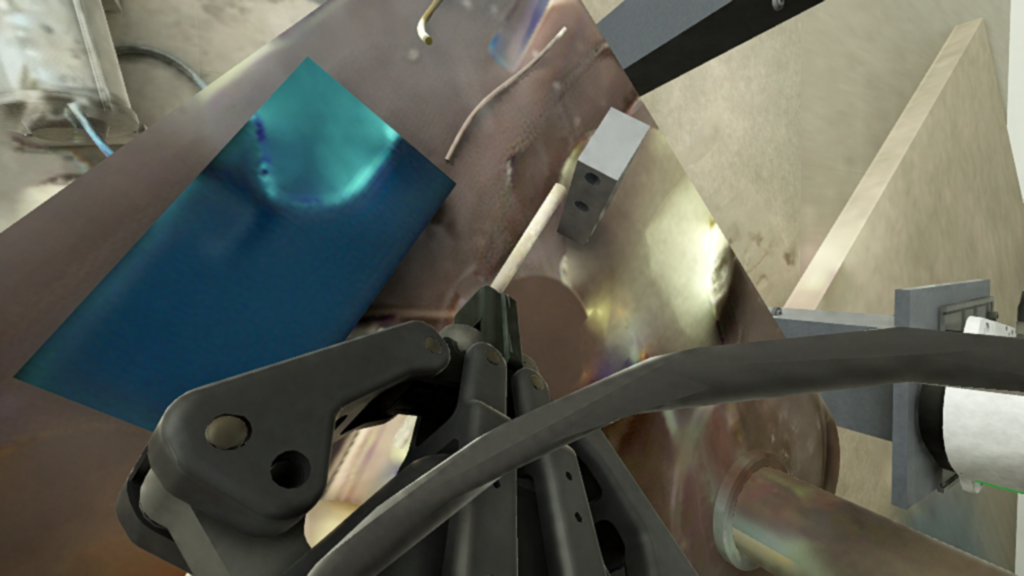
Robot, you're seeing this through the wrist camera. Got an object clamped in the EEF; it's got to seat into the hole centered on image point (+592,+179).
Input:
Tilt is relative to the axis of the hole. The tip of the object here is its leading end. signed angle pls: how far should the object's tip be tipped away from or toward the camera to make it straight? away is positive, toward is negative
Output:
+10°
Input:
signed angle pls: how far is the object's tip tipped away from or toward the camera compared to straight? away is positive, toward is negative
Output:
-10°
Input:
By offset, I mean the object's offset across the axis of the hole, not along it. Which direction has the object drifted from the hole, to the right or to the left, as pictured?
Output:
It has drifted to the left.
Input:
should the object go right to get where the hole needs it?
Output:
yes
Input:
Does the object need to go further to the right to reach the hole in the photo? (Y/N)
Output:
Y
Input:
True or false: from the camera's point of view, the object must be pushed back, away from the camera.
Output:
True
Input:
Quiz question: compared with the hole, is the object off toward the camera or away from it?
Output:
Toward it
